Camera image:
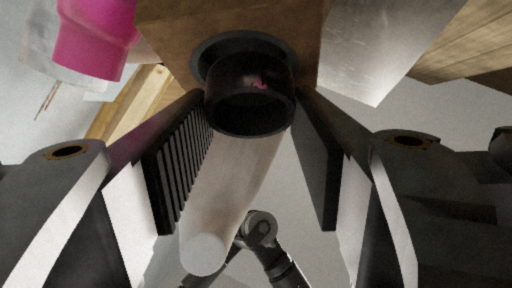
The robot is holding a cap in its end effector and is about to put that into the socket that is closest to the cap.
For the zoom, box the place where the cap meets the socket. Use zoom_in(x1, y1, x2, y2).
zoom_in(120, 0, 330, 210)
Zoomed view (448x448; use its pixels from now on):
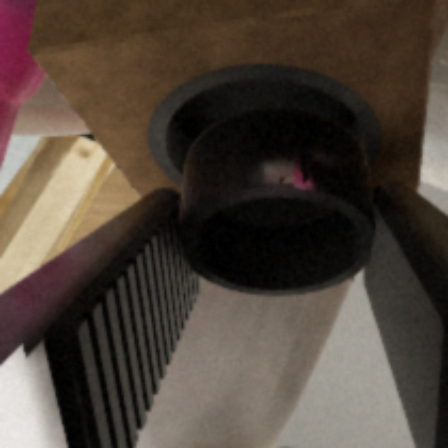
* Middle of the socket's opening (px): (265, 151)
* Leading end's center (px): (277, 173)
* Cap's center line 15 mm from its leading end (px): (277, 238)
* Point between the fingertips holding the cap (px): (280, 240)
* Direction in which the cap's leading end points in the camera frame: [-0.02, -0.89, 0.45]
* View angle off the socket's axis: 54 degrees
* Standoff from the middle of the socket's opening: 3.8 mm
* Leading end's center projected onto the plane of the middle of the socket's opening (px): (276, 156)
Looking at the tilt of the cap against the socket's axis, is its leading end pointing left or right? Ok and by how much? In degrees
0 degrees
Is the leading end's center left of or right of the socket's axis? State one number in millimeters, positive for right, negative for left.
2.2
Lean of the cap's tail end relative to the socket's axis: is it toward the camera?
Yes
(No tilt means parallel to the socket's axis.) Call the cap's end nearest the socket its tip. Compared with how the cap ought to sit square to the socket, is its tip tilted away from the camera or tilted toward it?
Away from the camera
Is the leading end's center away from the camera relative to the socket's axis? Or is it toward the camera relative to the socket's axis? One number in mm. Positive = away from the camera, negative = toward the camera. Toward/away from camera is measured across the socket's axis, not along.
1.8
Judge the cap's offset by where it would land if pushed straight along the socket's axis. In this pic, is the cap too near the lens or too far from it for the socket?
Too far
